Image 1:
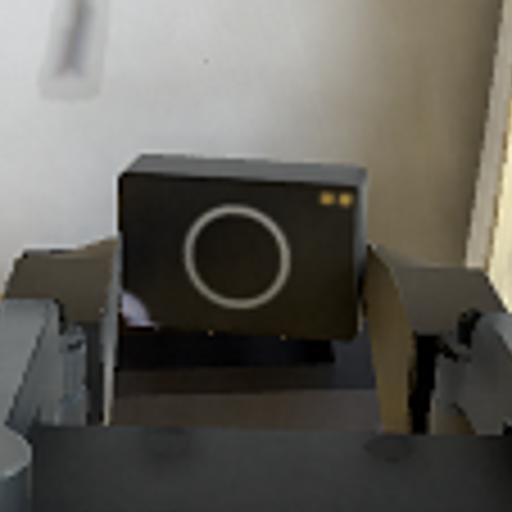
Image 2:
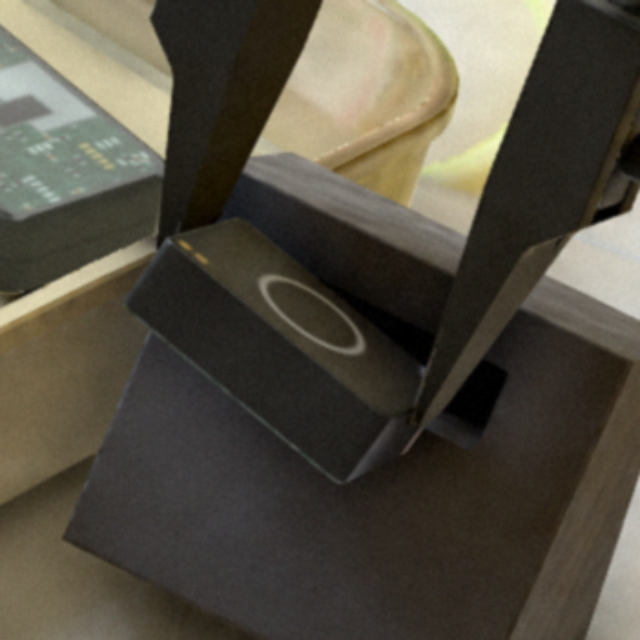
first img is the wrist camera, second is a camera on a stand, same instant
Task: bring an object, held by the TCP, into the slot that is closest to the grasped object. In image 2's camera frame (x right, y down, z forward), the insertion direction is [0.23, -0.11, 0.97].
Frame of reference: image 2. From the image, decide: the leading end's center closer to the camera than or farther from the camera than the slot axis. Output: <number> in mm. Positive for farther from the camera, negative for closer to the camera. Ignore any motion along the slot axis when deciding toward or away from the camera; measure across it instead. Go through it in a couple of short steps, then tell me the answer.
Image 2: leading end at (323, 334), slot at (366, 351)
Image 1: leading end at (243, 321), slot at (211, 350)
Let g be the gap along the axis, d the offset away from image 2's camera, and s the offset downward in image 2
s ≈ -3.6 mm
In image 2 it looks 4.6 mm out along the axis: 0.32 g + 0.95 d + 0.01 s = 4.6
In image 1 it looks 4.1 mm out along the axis: 0.89 g + 0.3 d + 0.34 s = 4.1
Solving: g = 4.9 mm, d = 3.2 mm
So: 3.2
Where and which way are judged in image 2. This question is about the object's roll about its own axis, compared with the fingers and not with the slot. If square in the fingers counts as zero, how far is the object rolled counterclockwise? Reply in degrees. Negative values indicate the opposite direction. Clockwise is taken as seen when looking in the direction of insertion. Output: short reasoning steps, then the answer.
Across its leading end, its midline runs from (217, 247) to (430, 421)
Square in the fingers, that would run from (204, 273) to (445, 396)
So it's rolled about 13° clockwise
So: -13
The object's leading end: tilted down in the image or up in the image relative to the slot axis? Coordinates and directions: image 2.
up
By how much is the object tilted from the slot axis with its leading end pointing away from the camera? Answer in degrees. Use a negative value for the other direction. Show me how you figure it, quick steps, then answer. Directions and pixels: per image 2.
If it were straight, the object would be seen about 19° from end-on
It's seen about 23° from end-on
Its tail end leans 23 - 19 = 4° farther from the camera, so its leading end points closer to the camera
So: -4
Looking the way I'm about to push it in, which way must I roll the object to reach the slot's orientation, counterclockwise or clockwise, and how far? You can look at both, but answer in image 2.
Counterclockwise, 13°.
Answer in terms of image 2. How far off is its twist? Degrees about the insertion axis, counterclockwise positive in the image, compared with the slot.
-13
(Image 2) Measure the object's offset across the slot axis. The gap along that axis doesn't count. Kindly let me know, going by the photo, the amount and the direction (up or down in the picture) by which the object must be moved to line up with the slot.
Down, 3.6 mm
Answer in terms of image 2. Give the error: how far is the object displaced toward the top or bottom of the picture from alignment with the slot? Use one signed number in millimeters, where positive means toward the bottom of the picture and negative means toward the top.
-3.6 mm
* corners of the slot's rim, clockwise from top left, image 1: (92, 336), (328, 329), (336, 364), (88, 372)
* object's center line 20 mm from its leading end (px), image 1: (243, 194)
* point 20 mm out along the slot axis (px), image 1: (208, 227)
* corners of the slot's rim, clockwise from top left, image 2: (260, 249), (509, 372), (473, 452), (226, 330)
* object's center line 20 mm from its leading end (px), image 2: (264, 357)
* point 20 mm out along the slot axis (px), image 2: (318, 365)
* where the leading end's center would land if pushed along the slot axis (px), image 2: (335, 330)
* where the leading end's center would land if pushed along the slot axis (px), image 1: (243, 350)
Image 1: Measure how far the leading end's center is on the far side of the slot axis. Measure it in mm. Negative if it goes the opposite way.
-0.5
